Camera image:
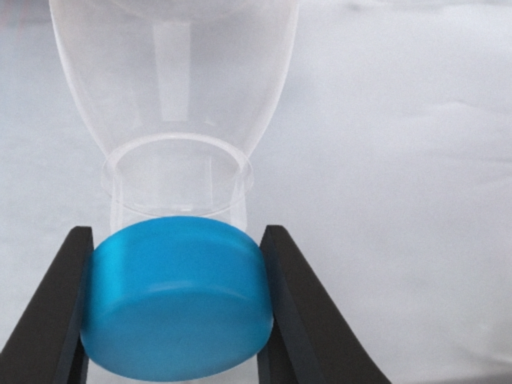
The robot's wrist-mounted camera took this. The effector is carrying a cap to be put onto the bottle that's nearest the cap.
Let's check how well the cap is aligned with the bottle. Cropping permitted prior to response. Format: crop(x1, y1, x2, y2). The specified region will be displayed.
crop(70, 134, 320, 384)
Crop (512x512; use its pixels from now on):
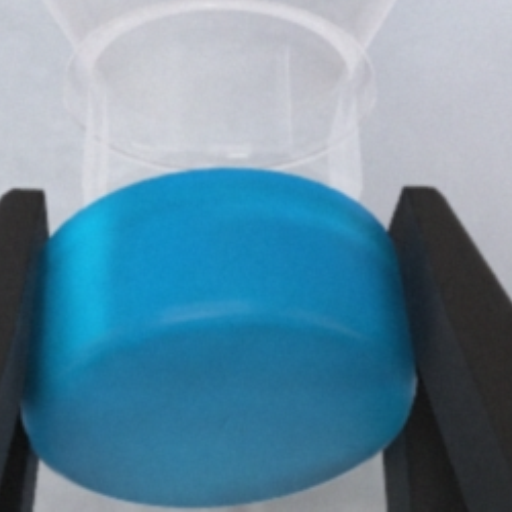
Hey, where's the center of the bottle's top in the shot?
(223, 211)
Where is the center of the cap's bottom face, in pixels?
(219, 284)
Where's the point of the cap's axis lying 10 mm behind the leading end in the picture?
(224, 381)
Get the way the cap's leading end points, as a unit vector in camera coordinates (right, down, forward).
[-0.14, -0.71, 0.69]
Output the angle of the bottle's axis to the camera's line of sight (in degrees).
63°
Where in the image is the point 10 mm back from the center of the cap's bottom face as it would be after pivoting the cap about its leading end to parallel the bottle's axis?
(219, 392)
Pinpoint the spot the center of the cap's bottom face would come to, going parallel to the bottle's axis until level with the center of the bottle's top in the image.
(219, 211)
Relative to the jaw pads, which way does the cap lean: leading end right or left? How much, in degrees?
left, 1°
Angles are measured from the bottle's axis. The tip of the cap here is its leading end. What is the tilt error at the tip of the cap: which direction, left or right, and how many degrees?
Left, 2°
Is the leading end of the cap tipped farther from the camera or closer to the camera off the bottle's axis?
farther
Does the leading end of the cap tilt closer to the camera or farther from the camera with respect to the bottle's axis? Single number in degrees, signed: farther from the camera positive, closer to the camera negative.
13
